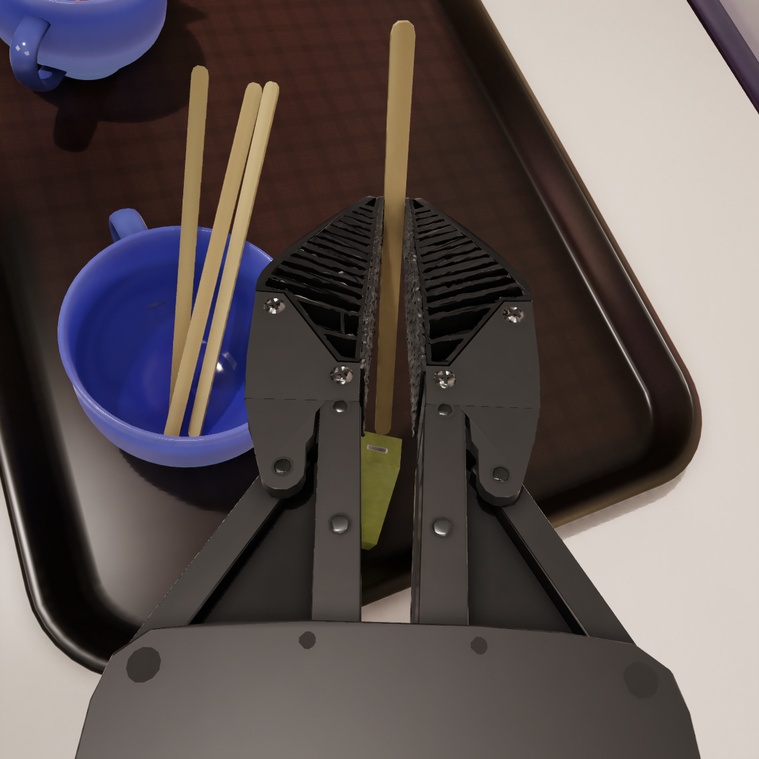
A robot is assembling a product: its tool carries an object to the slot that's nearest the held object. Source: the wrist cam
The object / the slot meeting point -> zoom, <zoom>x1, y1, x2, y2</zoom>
<zoom>320, 370, 440, 490</zoom>
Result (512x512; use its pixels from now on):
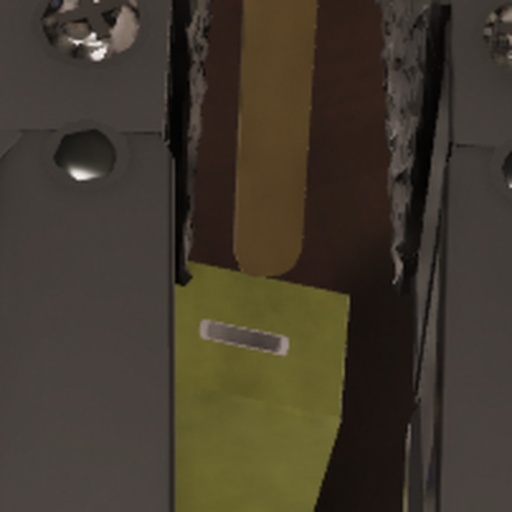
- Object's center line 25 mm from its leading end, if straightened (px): (330, 39)
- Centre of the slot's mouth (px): (244, 337)
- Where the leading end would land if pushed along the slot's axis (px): (247, 340)
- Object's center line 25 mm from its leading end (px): (277, 61)
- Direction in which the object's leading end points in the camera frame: [-0.03, 0.73, 0.68]
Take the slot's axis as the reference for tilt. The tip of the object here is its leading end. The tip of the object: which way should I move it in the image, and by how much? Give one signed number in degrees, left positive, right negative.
8°
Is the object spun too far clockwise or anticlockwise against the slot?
anticlockwise
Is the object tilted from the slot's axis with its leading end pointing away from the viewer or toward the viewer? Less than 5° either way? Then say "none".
Away
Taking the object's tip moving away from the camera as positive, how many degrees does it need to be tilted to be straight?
-10°
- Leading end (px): (266, 271)
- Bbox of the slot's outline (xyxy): [205, 321, 282, 353]
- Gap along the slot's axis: 8.1 mm
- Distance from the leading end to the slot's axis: 0.5 mm
